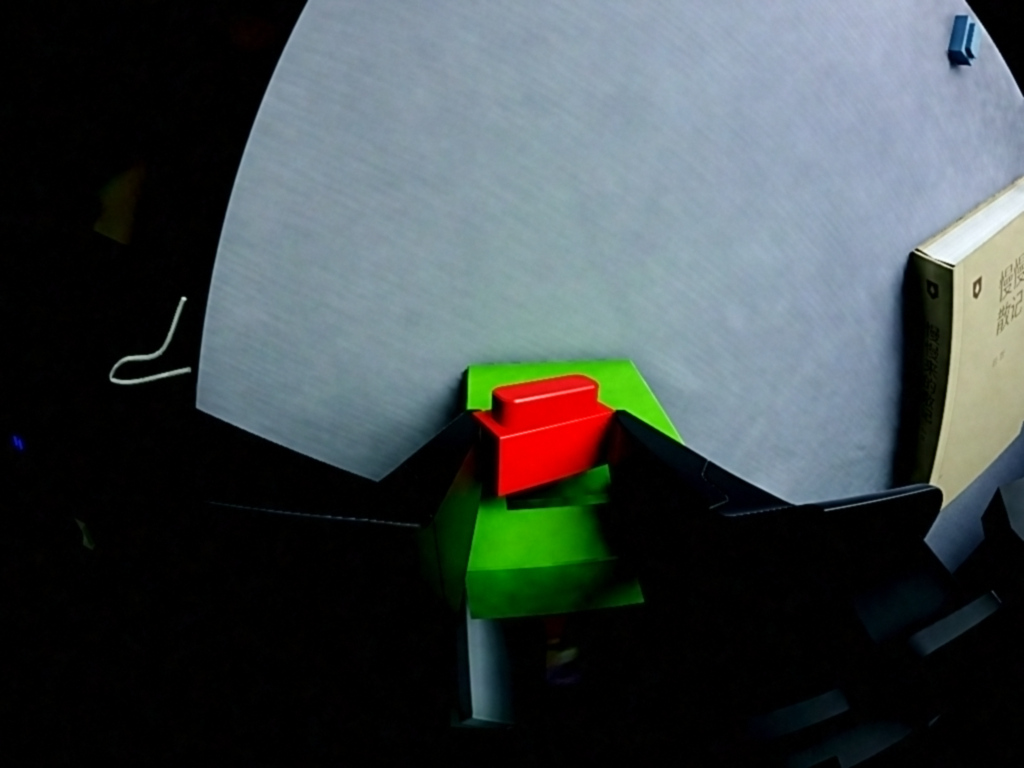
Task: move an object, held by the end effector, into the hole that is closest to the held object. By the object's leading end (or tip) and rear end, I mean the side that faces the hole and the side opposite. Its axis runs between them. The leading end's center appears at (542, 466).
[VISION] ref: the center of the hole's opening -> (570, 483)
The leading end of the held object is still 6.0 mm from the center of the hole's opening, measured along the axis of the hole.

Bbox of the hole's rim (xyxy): [503, 459, 640, 510]
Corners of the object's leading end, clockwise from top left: (471, 467), (576, 441), (609, 463), (498, 497)
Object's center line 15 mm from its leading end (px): (545, 412)
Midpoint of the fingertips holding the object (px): (538, 428)
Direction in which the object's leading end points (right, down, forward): [-0.02, 0.94, 0.34]
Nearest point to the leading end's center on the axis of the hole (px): (571, 466)
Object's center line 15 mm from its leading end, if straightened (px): (544, 417)
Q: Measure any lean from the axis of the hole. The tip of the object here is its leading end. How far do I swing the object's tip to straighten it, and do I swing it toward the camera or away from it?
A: 10°, away from the camera
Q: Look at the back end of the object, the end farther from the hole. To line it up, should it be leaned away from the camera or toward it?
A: Toward it
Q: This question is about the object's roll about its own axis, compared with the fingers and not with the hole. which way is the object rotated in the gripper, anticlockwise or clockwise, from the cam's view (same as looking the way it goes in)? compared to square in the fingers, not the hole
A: anticlockwise
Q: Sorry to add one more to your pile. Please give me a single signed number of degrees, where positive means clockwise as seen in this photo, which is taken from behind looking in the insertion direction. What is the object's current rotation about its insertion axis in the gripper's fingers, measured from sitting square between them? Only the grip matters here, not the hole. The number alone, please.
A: -28
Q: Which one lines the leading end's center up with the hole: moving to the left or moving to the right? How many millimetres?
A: 8 mm right
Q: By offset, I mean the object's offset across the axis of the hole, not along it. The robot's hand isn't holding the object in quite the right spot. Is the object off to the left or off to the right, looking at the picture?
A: It's off to the left.
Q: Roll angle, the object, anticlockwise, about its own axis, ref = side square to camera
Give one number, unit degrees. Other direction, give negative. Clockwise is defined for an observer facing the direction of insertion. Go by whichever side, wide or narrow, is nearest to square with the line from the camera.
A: 34
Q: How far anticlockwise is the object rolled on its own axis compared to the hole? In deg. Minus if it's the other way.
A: 24
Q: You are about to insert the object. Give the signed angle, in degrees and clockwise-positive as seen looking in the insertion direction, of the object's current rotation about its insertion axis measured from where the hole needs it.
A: -24°
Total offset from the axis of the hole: 8 mm
